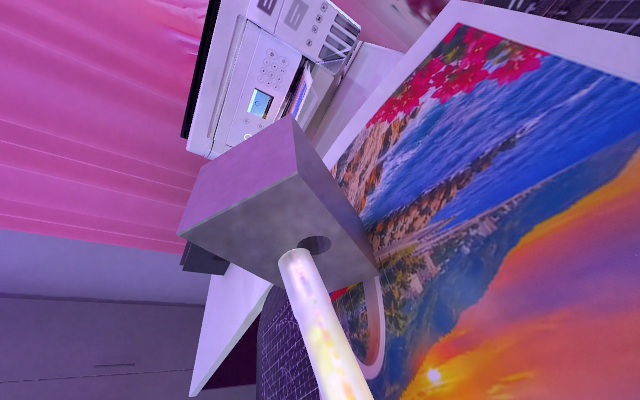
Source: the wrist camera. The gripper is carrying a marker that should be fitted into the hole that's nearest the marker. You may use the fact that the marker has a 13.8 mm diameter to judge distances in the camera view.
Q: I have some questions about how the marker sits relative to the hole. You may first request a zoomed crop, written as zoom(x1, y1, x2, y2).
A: zoom(220, 180, 440, 400)
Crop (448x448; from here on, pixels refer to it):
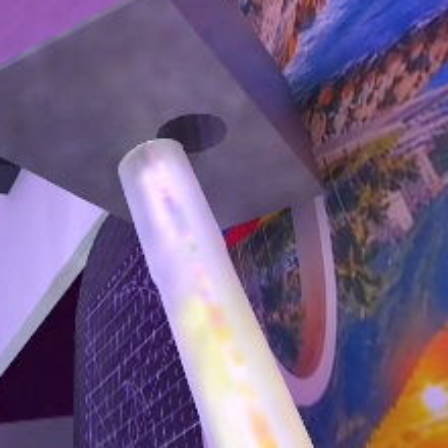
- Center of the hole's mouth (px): x=192, y=134
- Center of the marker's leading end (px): x=149, y=156
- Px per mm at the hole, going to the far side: 2.7
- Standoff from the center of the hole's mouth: 2 mm
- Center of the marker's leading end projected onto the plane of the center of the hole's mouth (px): x=148, y=147
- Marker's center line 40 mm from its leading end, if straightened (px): x=165, y=402

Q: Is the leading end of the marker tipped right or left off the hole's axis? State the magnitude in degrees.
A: Left, 14.6 deg

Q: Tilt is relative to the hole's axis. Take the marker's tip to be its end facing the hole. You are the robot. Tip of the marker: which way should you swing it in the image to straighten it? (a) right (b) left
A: a

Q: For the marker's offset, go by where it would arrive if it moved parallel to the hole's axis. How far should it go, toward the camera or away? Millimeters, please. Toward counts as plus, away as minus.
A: +3 mm

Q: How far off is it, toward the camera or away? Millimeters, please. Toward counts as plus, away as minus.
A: -3 mm

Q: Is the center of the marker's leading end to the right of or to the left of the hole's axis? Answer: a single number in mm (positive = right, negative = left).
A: -9

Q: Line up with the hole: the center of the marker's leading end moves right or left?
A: Right

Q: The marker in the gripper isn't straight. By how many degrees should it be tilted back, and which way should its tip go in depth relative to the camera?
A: 2.1°, tip toward the camera

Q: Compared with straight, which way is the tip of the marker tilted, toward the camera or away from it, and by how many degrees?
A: Away from the camera, 2.1°
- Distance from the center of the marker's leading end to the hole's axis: 10 mm
